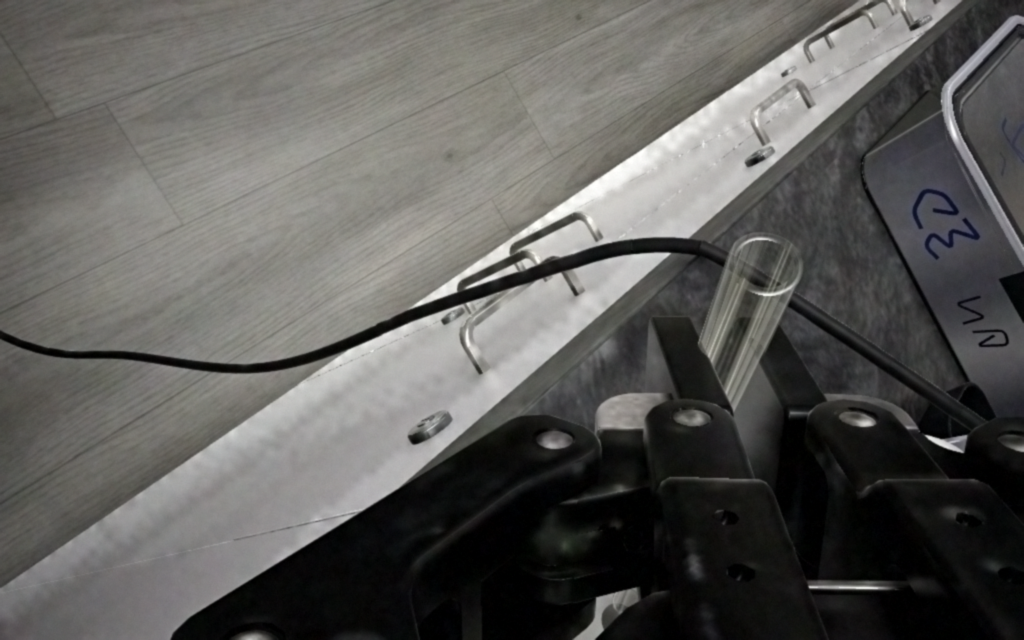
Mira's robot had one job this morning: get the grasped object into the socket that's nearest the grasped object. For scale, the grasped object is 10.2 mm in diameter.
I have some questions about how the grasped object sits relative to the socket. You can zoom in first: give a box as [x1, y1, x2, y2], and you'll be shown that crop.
[560, 510, 690, 640]
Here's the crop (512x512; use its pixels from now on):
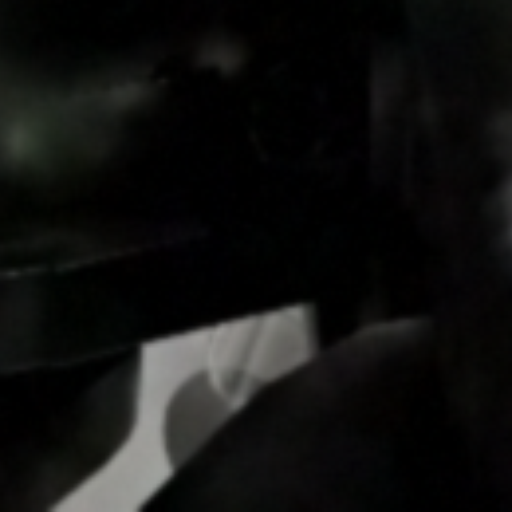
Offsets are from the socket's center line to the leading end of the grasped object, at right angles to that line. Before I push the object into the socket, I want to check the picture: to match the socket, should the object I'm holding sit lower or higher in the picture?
lower
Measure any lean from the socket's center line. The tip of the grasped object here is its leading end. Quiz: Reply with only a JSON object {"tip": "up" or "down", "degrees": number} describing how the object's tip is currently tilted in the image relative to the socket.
{"tip": "up", "degrees": 6}
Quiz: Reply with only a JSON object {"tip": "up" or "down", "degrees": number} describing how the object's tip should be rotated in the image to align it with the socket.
{"tip": "down", "degrees": 6}
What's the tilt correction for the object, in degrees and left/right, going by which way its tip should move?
18° left
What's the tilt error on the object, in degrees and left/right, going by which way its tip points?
18° right
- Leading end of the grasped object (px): (268, 361)
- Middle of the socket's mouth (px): (234, 442)
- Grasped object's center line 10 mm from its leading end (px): (279, 334)
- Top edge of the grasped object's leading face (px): (264, 298)
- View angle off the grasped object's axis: 13°
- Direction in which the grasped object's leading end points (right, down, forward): [0.02, 0.48, 0.88]
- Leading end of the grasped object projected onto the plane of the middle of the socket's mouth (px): (255, 371)
